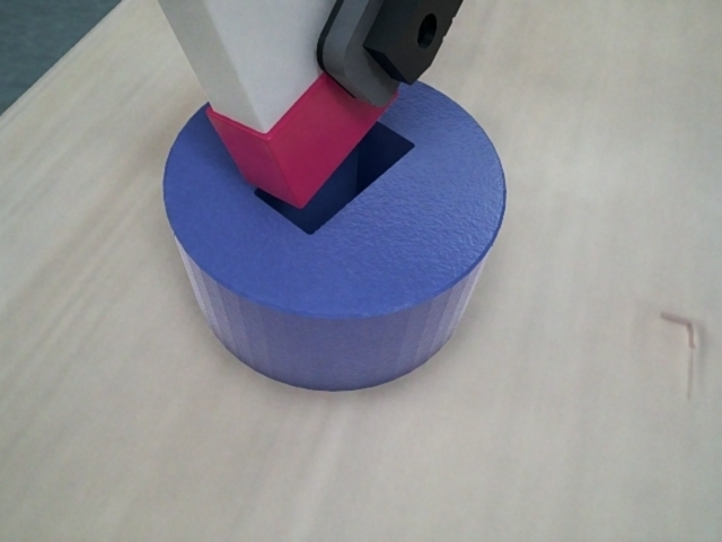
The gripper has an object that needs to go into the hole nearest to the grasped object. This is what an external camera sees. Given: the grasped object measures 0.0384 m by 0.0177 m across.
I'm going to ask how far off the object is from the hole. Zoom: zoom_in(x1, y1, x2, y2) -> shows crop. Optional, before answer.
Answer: zoom_in(0, 0, 420, 420)
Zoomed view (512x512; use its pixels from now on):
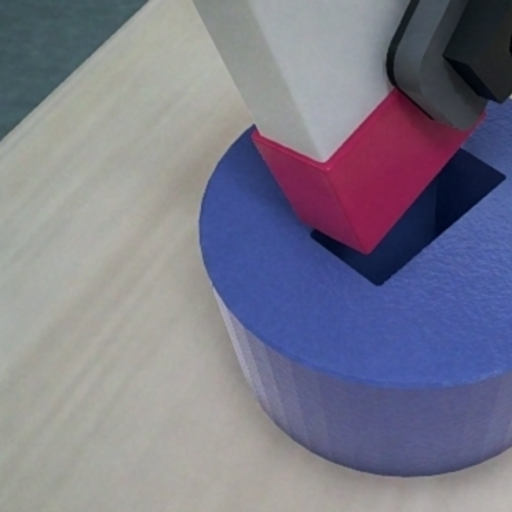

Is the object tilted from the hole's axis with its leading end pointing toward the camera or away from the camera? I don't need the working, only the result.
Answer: Away

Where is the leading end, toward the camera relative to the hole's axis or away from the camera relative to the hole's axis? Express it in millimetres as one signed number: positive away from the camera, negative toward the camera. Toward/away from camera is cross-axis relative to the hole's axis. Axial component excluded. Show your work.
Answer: Leading end at [395, 166], hole at [412, 204]
Gap along the axis ≈ 7.6 mm
Pushed straight in, it lands at [395, 195]
Its miss has a component of 9.3 px away from the camera
Scale that way ≈ 3.64 px/mm
Offset = 9.3 / 3.64 = 2.6 mm
=> +2.6

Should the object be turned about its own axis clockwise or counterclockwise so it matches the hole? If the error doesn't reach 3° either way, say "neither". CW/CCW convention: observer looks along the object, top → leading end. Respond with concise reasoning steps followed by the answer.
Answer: Across its leading end, its midline runs from [332, 238] to [452, 101]
Matched to the hole, that would run from [327, 235] to [457, 103]
So it's rolled about 4° counterclockwise
=> Clockwise

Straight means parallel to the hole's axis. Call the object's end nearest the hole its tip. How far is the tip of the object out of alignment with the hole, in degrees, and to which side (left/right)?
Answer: 15 degrees, right

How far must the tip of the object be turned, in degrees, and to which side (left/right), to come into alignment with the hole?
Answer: 15 degrees, left

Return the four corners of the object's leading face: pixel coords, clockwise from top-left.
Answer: [418, 89], [488, 114], [368, 256], [298, 220]

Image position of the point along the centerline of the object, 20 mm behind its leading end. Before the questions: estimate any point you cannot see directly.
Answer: [364, 84]

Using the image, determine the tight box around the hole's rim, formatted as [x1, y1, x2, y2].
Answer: [307, 134, 508, 287]

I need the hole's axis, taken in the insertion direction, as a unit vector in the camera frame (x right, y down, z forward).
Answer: [-0.06, 0.55, 0.83]

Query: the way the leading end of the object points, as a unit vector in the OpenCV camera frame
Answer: [0.20, 0.49, 0.85]

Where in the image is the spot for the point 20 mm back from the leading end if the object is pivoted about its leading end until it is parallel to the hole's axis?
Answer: [395, 78]

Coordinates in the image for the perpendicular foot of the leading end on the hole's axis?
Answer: [412, 176]
